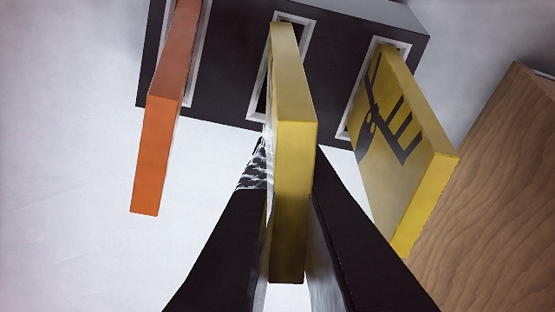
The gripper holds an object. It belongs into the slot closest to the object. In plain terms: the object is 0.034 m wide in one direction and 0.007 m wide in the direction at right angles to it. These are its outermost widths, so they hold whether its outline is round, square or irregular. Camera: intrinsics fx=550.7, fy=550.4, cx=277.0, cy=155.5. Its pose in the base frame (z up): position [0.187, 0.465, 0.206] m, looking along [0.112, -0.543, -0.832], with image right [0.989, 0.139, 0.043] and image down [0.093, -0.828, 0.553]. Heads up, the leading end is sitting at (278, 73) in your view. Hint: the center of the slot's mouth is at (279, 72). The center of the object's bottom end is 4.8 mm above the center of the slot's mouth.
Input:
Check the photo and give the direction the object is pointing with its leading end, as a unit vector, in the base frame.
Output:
[0.04, -0.16, -0.99]
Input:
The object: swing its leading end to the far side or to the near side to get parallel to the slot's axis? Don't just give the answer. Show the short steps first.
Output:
Leading end at (278, 73)
50 mm back along its center line: (283, 126)
If it were straight, that would be at (286, 155)
The difference has a component of 28.1 px to the near side
At about 3.32 px/mm, that's 28.1 / 3.32 = 8.5 mm
Its back end leans asin(8.5 / 50) = 10° that way, so its leading end points to the far side
Final answer: Near side
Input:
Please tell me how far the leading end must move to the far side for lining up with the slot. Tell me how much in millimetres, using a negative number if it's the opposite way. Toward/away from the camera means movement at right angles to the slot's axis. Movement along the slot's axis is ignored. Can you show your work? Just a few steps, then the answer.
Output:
Leading end at (278, 73), slot at (279, 72)
Gap along the axis ≈ 4.8 mm
Pushed straight in, it lands at (277, 67)
Its miss has a component of 5.6 px to the near side
Scale that way ≈ 2.68 px/mm
Offset = 5.6 / 2.68 = 2.1 mm
Final answer: 2.1
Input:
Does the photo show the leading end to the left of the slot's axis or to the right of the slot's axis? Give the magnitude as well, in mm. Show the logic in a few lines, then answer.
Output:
Leading end at (278, 73), slot at (279, 72)
Gap along the axis ≈ 4.8 mm
Pushed straight in, it lands at (277, 67)
Its miss has a component of 1.0 px left
Scale that way ≈ 2.92 px/mm
Offset = 1.0 / 2.92 = 0.3 mm
Final answer: Left, 0.3 mm
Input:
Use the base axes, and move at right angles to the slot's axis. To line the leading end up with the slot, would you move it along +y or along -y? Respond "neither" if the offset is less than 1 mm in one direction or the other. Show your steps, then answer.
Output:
Move right ≈ 0.4 mm, along [0.97, 0.23, 0.00]
Move to the far side ≈ 2.1 mm, along [0.23, -0.97, 0.00]
y: 0.4 × 0.23 + 2.1 × -0.97 = -1.9 mm
Final answer: -y
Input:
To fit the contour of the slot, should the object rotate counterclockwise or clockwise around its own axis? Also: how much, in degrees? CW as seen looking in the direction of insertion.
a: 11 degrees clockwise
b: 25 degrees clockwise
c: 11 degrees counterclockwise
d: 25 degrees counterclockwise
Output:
a
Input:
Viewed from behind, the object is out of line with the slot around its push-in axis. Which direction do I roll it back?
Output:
Clockwise
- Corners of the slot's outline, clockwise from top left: (278, 17), (309, 24), (279, 121), (251, 116)
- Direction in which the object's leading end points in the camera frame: [-0.03, -0.41, 0.91]
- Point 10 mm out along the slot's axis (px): (280, 85)
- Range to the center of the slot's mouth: 19.1 cm
